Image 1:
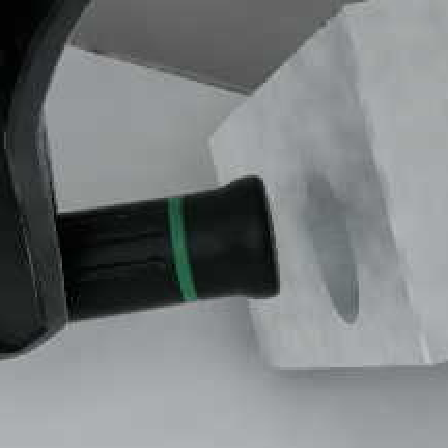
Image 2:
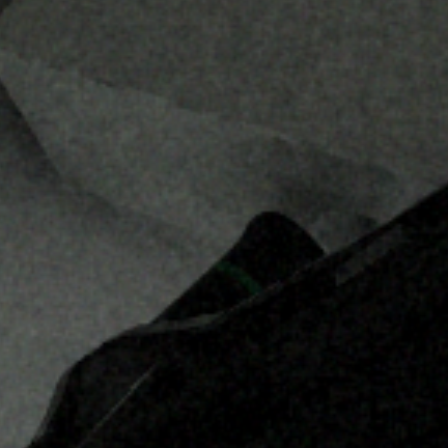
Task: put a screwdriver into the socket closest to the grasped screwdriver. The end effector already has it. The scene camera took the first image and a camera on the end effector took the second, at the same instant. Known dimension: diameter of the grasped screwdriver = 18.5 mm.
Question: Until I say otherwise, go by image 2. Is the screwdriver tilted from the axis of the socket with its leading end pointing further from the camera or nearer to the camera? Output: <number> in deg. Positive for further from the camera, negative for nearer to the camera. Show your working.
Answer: Leading end at (301, 247)
10 mm back along its center line: (260, 287)
If it were straight, that would be at (272, 295)
The difference has a component of 0.5 px further from the camera
At about 2.11 px/mm, that's 0.5 / 2.11 = 0.2 mm
Its tail end leans asin(0.2 / 10) = 1° that way, so its leading end points nearer to the camera
Final answer: -1

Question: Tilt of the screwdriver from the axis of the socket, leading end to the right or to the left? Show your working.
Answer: Leading end at (301, 247)
10 mm back along its center line: (260, 287)
If it were straight, that would be at (272, 295)
The difference has a component of 14.7 px to the left
At about 6.04 px/mm, that's 14.7 / 6.04 = 2.4 mm
Its tail end leans asin(2.4 / 10) = 14° that way, so its leading end points to the right
Final answer: right

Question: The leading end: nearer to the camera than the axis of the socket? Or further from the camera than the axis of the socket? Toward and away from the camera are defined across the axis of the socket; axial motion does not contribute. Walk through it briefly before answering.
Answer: Image 2: leading end at (301, 247), socket at (374, 252)
Image 1: leading end at (274, 234), socket at (332, 247)
Let g be the gap along the axis, d the offset away from image 2's camera, and s the offset to the right in image 2
s ≈ -11.0 mm
In image 2 it looks 5.3 mm out along the axis: 0.91 g + 0.41 d + 0.01 s = 5.3
In image 1 it looks -3.8 mm across the axis (down is positive): 0.91 d + 0.41 s = -3.8
Solving: g = 5.6 mm, d = 0.8 mm
Final answer: further
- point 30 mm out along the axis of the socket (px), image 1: (127, 296)
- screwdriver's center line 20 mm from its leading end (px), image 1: (141, 255)
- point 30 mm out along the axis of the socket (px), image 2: (288, 401)
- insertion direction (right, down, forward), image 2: [0.53, -0.75, 0.39]
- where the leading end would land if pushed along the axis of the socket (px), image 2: (317, 221)
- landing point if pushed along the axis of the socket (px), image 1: (310, 226)

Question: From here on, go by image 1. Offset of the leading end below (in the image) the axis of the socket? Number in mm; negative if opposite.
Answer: -3.7

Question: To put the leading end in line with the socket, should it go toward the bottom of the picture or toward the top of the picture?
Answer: down
